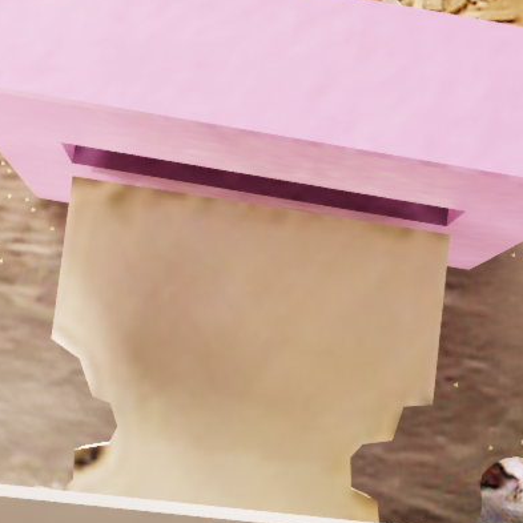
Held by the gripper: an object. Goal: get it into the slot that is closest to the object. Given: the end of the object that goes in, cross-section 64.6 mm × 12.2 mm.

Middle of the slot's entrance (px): (263, 186)
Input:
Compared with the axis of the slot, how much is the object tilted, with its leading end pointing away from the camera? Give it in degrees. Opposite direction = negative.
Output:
1
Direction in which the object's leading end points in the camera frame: [0.14, -0.98, 0.16]
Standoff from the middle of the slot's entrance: 3 mm
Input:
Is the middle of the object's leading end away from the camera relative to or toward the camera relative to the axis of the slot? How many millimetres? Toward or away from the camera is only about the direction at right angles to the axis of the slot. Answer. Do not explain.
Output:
Away, 4 mm
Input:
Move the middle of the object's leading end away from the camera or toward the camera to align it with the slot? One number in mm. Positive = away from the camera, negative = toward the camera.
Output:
-4
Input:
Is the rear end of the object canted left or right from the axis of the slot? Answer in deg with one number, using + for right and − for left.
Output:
1
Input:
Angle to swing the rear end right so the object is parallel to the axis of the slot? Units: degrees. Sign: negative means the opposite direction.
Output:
-1
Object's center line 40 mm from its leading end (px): (227, 441)
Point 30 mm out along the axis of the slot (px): (234, 360)
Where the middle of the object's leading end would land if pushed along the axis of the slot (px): (264, 191)
